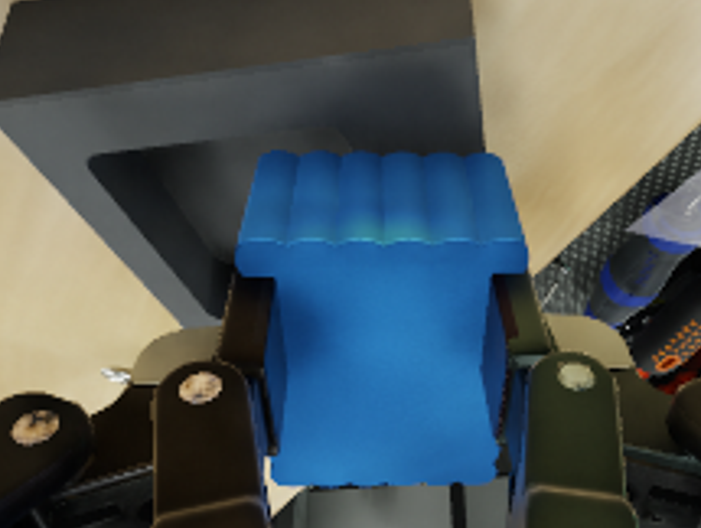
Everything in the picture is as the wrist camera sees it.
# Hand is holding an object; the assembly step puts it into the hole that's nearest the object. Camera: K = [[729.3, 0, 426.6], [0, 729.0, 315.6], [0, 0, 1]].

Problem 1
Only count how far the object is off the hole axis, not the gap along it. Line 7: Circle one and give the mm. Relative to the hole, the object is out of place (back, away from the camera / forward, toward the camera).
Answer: Forward, toward the camera, 6.1 mm
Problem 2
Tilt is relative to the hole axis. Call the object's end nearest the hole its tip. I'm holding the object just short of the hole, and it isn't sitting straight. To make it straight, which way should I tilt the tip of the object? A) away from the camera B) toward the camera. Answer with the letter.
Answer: B
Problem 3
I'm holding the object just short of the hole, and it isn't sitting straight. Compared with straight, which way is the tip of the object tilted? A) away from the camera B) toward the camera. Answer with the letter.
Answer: A
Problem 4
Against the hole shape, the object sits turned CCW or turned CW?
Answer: CW
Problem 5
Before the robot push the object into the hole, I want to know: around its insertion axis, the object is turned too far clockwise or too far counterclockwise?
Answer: Too far clockwise
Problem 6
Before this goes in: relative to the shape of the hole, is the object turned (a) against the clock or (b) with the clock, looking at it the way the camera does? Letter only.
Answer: b
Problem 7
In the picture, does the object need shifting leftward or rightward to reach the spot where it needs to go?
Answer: It needs shifting leftward.
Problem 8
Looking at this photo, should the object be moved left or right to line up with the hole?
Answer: It should be moved left.
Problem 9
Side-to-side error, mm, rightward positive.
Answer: 24.9 mm
